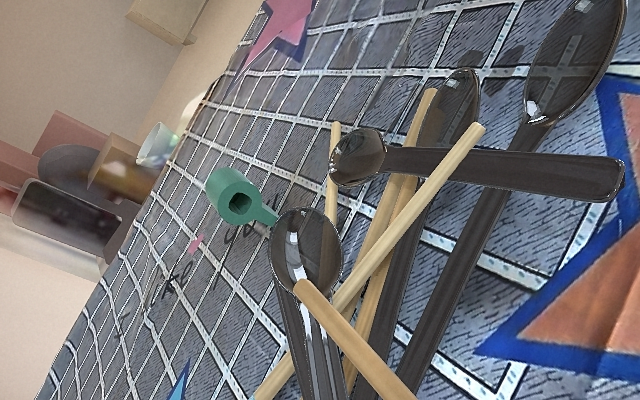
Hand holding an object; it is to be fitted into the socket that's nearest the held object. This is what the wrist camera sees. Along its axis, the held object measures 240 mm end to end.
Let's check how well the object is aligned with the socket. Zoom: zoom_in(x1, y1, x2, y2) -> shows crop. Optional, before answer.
zoom_in(180, 140, 380, 340)
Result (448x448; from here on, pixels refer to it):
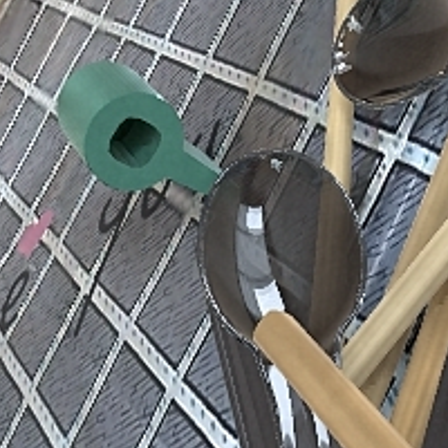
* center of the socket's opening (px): (135, 142)
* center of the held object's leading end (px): (272, 327)
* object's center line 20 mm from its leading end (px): (320, 382)
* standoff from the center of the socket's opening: 120.6 mm
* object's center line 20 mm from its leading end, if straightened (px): (313, 377)
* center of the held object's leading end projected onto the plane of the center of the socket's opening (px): (114, 138)
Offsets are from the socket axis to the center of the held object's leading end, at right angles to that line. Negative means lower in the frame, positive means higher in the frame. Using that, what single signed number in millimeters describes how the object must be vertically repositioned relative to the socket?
-1.9 mm
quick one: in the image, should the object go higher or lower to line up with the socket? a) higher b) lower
b
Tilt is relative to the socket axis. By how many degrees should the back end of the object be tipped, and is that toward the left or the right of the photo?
3.4°, toward the left.
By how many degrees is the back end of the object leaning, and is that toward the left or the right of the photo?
3.4°, toward the right.
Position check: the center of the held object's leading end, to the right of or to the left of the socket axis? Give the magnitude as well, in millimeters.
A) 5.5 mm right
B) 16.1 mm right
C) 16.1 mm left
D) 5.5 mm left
D
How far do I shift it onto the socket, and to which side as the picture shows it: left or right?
5.5 mm to the right
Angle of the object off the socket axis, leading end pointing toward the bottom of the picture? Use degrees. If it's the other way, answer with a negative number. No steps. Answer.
-3.5
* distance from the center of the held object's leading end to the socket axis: 5.8 mm
